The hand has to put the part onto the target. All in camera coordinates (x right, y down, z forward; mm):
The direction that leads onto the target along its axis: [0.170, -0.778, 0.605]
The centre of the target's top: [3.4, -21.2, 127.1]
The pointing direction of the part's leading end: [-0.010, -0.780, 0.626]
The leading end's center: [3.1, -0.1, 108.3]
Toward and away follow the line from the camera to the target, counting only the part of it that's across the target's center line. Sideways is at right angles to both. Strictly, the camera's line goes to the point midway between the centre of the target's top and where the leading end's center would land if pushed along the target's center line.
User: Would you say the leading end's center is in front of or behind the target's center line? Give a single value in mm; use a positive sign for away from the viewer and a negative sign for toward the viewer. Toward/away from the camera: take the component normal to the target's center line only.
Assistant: -2.4

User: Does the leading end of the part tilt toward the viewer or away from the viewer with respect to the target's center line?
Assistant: away

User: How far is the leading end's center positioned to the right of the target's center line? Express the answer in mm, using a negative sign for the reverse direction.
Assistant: 4.2

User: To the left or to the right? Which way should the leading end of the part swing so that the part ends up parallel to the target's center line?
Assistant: right
